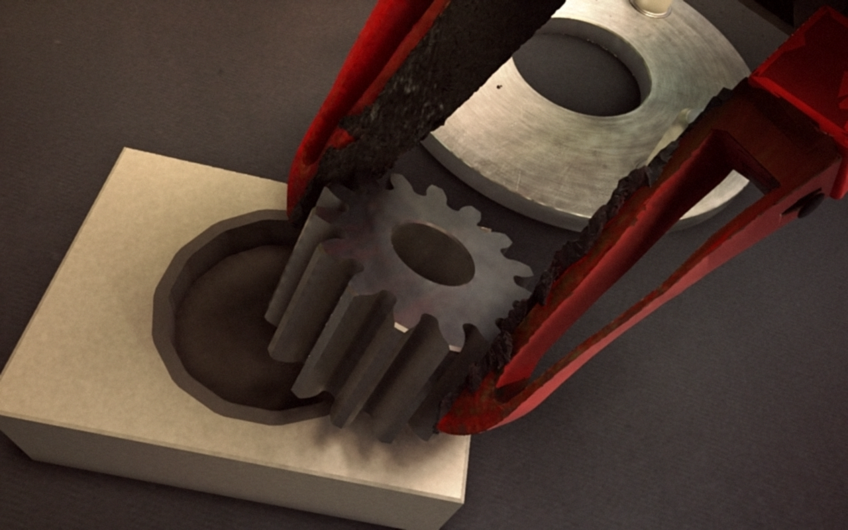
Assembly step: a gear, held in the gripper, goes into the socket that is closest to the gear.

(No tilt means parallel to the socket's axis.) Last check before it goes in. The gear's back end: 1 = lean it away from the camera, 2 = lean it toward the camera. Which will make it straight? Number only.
2
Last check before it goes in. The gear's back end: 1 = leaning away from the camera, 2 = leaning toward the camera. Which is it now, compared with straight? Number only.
1
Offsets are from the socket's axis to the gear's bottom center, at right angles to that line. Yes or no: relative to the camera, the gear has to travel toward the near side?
No
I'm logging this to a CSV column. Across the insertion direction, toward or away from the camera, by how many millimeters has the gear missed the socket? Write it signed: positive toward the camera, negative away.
10.7
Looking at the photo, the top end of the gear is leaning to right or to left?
right
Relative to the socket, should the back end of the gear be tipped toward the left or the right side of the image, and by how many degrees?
Toward the left side, 16 degrees
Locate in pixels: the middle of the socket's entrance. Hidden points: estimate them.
(281, 306)
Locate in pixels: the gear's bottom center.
(373, 346)
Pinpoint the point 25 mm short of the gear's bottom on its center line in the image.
(432, 252)
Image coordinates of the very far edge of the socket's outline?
(295, 219)
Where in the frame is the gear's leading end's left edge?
(264, 312)
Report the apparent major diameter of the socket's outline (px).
221 px
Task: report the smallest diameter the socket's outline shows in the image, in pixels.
190 px
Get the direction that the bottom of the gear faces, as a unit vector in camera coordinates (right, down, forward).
[-0.44, 0.70, 0.57]
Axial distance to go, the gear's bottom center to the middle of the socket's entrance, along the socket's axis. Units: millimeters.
8.1 mm
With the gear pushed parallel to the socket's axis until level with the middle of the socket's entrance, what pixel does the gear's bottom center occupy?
(369, 363)
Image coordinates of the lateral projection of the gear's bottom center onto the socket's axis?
(281, 286)
